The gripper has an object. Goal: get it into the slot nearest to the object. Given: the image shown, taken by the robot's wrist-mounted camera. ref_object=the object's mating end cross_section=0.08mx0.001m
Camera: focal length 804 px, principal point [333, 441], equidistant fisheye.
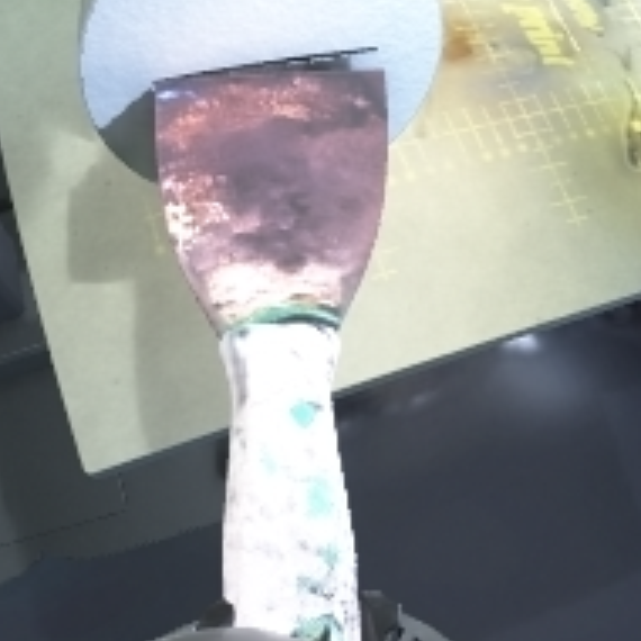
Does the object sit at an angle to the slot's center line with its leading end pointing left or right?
Right
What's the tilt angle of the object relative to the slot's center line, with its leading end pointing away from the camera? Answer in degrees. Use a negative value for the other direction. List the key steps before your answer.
Leading end at [269, 73]
50 mm back along its center line: [273, 181]
If it were straight, that would be at [299, 154]
The difference has a component of 19.6 px farther from the camera
At about 2.49 px/mm, that's 19.6 / 2.49 = 7.9 mm
Its rear end leans asin(7.9 / 50) = 9° that way, so its leading end points closer to the camera
Final answer: -9
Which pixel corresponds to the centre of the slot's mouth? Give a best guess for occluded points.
[266, 63]
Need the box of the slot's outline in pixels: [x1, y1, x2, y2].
[153, 47, 377, 84]
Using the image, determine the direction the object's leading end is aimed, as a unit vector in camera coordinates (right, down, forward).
[-0.07, -0.93, 0.35]
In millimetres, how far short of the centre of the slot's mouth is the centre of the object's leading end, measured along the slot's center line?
7.0 mm
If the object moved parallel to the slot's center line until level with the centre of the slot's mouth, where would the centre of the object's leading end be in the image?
[266, 64]
